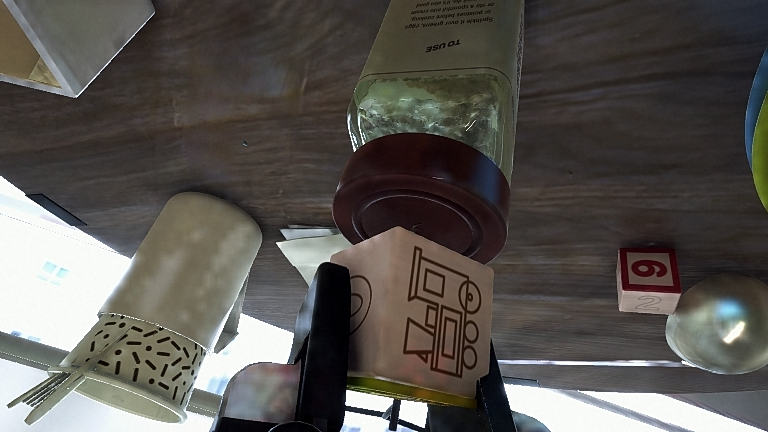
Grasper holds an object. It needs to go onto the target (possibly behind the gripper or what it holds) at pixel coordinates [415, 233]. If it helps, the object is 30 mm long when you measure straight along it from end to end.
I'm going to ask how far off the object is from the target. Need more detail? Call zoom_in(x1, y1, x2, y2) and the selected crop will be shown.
zoom_in(210, 72, 570, 432)
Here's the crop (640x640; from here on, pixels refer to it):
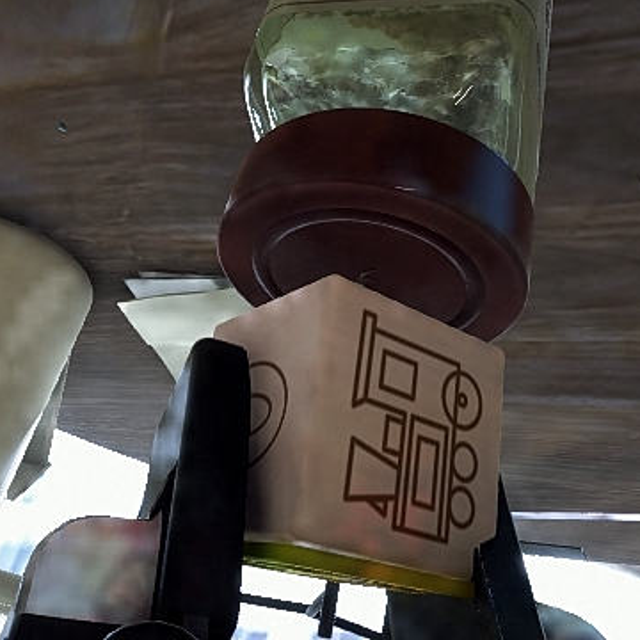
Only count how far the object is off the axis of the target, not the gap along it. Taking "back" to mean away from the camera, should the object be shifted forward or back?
back
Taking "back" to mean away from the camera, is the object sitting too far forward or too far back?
too far forward
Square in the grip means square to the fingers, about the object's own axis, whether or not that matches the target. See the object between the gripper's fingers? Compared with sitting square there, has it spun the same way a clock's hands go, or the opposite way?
It has spun the same way as a clock's hands, by 13°.
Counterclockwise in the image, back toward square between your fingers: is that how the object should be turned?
Yes
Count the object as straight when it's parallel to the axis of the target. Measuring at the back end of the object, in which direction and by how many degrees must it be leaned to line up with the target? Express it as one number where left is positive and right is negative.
+4°
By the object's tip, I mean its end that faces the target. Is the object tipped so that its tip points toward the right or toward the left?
Its tip points toward the left.
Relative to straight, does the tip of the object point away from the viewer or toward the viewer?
toward
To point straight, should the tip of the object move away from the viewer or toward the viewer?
away
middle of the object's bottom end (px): (354, 335)
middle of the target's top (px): (365, 286)
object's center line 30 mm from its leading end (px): (318, 576)
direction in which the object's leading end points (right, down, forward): [0.16, -0.89, 0.42]
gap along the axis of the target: 10 mm
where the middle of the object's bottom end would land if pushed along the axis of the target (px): (367, 276)
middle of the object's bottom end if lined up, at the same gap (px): (352, 344)
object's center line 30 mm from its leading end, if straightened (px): (301, 566)
